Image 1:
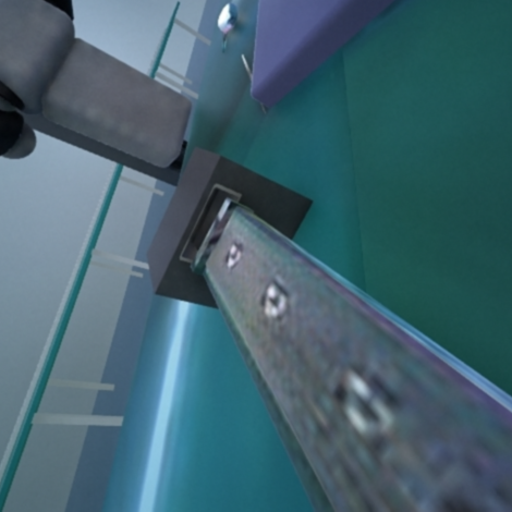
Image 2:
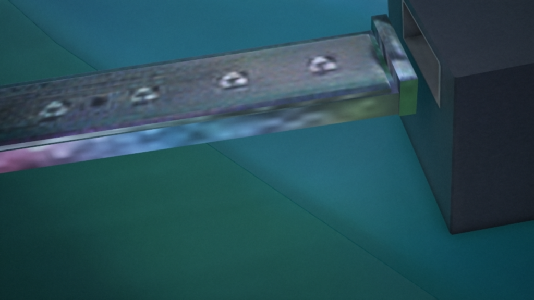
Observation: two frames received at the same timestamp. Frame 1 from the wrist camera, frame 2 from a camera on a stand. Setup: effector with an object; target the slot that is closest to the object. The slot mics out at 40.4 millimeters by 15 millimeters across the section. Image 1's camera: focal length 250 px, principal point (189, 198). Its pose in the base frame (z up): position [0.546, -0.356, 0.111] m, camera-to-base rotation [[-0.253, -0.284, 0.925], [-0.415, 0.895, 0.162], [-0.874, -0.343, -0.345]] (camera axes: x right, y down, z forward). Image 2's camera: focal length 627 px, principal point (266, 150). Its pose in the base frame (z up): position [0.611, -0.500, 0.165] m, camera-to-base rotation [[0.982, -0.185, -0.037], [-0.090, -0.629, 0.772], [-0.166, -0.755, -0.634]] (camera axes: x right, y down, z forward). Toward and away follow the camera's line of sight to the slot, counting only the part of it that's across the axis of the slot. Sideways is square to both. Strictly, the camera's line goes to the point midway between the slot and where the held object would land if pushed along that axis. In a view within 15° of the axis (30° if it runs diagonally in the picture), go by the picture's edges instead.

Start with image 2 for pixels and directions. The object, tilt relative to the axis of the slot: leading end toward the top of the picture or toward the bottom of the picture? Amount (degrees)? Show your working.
Leading end at (400, 60)
50 mm back along its center line: (251, 82)
If it were straight, that would be at (252, 88)
The difference has a component of 6.4 px toward the top of the picture
At about 3.01 px/mm, that's 6.4 / 3.01 = 2.1 mm
Its tail end leans asin(2.1 / 50) = 2° that way, so its leading end points toward the bottom of the picture
Final answer: 2° down
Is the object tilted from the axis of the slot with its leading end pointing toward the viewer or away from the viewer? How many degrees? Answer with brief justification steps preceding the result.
If it were straight, the object would be seen about 79° from end-on
It's seen about 77° from end-on
Its tail end leans 79 - 77 = 2° toward the viewer, so its leading end points away from the viewer
Final answer: 2° away
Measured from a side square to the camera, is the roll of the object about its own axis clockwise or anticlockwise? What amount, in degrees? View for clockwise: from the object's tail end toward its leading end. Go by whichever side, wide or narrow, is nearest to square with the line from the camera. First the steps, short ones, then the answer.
Across its leading end, its midline runs from (400, 77) to (401, 42)
Square to the camera, that would run from (403, 81) to (398, 39)
So it's rolled about 35° clockwise
Final answer: 35° clockwise
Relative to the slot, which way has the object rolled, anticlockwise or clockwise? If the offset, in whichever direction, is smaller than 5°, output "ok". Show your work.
Across its leading end, its midline runs from (400, 77) to (401, 42)
Matched to the slot, that would run from (400, 78) to (401, 41)
So it's rolled about 2° clockwise
Final answer: ok
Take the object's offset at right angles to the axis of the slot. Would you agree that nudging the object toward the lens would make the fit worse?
No
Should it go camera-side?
Yes.
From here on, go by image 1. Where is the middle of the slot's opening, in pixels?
(210, 227)
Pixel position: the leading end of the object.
(219, 237)
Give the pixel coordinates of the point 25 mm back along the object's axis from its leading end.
(238, 262)
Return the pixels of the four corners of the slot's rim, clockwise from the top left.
(214, 186), (239, 197), (205, 264), (181, 256)
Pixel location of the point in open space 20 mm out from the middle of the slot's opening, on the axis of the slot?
(224, 244)
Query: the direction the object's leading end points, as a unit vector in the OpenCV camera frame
[-0.21, -0.26, 0.94]
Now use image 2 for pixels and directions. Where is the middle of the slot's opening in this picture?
(419, 49)
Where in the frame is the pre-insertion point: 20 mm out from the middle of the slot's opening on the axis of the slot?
(358, 61)
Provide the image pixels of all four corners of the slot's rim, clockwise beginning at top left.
(403, 0), (438, 62), (438, 103), (404, 38)
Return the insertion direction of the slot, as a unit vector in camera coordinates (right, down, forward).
[0.98, -0.18, -0.04]
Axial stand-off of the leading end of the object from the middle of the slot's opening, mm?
5.9 mm
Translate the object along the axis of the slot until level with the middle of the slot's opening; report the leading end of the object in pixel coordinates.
(418, 57)
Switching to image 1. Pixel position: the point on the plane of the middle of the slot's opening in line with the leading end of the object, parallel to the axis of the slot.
(215, 232)
